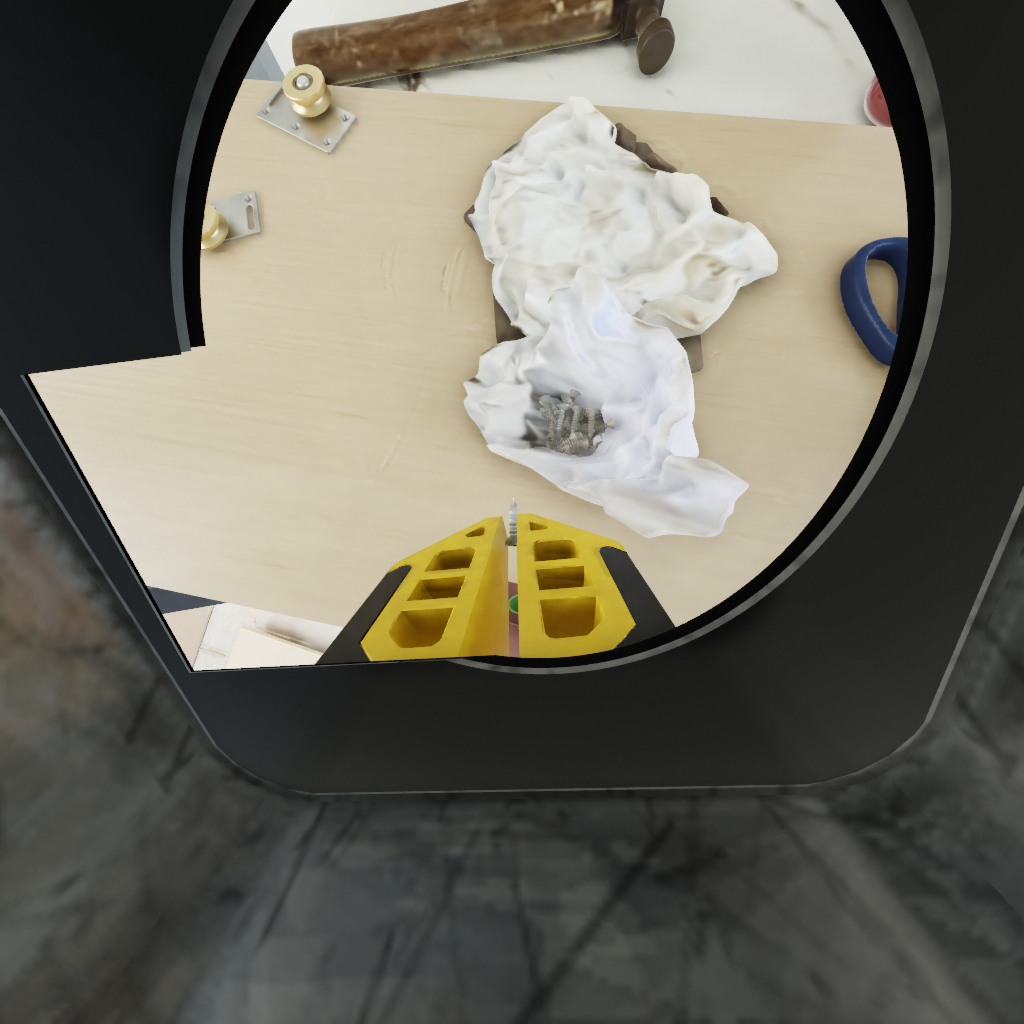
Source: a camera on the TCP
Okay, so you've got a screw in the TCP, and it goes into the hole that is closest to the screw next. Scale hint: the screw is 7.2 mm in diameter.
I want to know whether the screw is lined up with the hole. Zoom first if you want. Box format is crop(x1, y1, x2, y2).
crop(410, 450, 630, 670)
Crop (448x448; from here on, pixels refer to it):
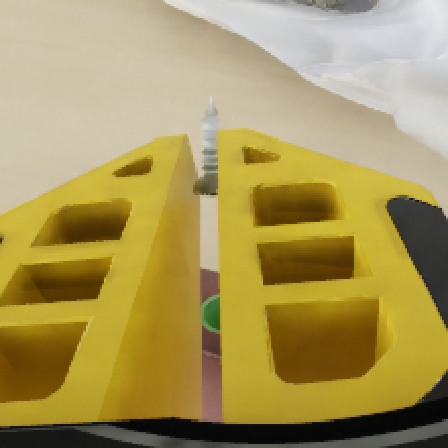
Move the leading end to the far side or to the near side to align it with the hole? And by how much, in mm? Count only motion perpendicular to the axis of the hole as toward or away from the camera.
5 mm to the far side
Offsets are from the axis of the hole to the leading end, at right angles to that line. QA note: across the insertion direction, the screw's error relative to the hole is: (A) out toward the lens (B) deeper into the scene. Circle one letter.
A
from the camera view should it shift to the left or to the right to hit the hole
to the right
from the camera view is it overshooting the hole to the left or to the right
to the left
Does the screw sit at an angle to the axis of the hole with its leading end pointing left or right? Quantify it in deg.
2° left
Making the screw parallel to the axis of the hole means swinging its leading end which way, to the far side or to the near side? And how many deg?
11° to the far side
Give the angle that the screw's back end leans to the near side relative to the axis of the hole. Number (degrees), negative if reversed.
-11
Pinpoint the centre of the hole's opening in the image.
(231, 312)
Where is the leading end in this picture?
(211, 193)
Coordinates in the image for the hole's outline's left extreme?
(202, 314)
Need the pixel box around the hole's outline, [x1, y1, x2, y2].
[203, 295, 259, 331]
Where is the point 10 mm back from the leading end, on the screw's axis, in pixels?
(211, 135)
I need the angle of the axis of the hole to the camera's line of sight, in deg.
52
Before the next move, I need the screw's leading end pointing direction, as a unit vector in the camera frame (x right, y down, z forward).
[0.01, 0.98, 0.19]
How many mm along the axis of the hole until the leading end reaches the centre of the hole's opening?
29 mm
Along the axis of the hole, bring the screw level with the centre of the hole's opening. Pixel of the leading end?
(218, 332)
